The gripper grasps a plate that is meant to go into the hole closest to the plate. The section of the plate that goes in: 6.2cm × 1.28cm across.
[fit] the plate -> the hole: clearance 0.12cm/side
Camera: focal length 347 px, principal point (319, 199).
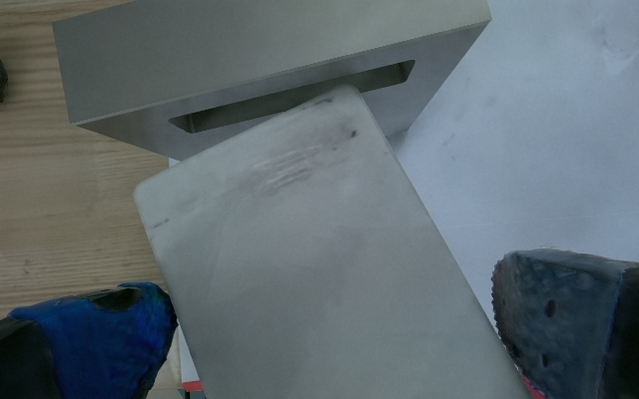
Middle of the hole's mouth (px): (292, 99)
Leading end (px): (247, 138)
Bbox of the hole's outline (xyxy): [164, 57, 417, 134]
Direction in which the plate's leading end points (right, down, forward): [-0.43, -0.87, 0.22]
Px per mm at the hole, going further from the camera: 1.4
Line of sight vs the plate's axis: 63°
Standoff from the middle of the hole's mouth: 8 mm
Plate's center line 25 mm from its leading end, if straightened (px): (266, 230)
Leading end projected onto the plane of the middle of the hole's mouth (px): (241, 110)
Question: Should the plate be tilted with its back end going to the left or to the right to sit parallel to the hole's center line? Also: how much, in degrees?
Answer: Left, 13°
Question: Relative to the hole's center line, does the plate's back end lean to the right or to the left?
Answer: Right
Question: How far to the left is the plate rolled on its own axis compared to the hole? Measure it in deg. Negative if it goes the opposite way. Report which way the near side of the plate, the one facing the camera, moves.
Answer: -3
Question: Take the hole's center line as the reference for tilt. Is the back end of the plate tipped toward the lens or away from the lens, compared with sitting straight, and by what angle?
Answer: Toward the lens, 11°
